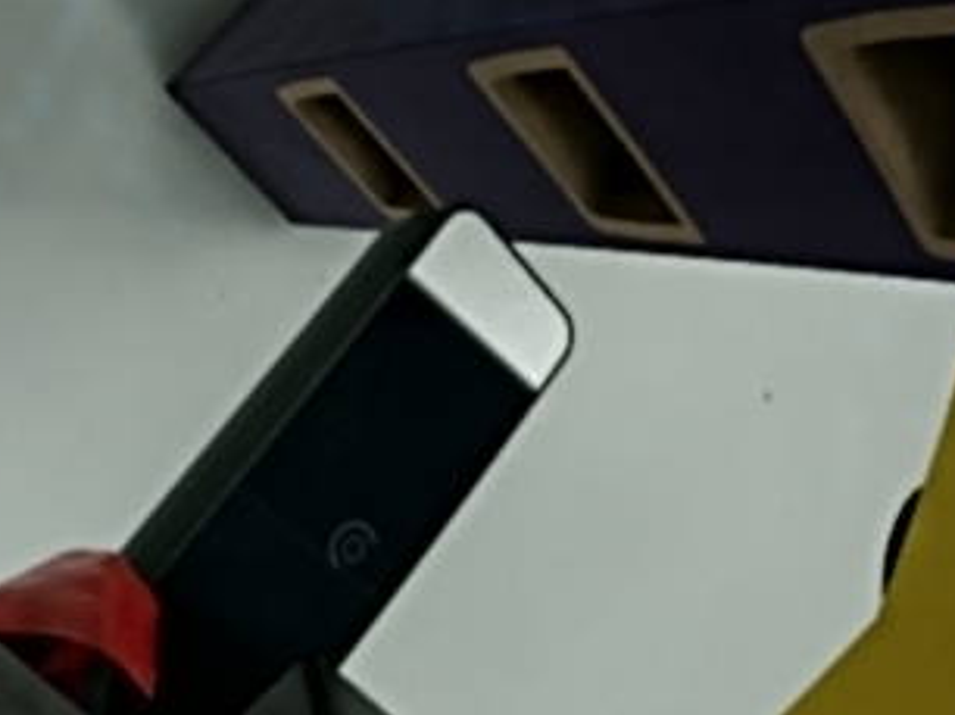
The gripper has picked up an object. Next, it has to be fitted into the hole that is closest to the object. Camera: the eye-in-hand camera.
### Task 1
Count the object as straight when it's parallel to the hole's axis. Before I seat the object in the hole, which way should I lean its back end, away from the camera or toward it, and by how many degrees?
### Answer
Away from the camera, by 5 degrees.
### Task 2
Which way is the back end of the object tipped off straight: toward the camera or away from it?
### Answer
The back end is tipped toward the camera.
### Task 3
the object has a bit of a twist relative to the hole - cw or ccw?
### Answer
ccw
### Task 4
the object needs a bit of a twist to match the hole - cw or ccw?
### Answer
cw
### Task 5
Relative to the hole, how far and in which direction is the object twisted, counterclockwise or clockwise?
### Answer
It's twisted 4° counterclockwise.
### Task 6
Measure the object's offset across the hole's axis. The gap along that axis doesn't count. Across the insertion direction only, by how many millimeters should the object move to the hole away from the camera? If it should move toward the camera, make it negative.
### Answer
+2 mm
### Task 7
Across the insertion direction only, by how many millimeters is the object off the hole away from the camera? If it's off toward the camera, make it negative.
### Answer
-2 mm
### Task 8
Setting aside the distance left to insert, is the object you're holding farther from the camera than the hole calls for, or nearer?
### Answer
Nearer
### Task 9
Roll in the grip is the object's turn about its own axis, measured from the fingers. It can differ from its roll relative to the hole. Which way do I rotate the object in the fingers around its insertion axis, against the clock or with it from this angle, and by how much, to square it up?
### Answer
Against the clock, 10°
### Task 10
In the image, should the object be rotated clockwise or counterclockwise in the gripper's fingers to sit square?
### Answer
counterclockwise
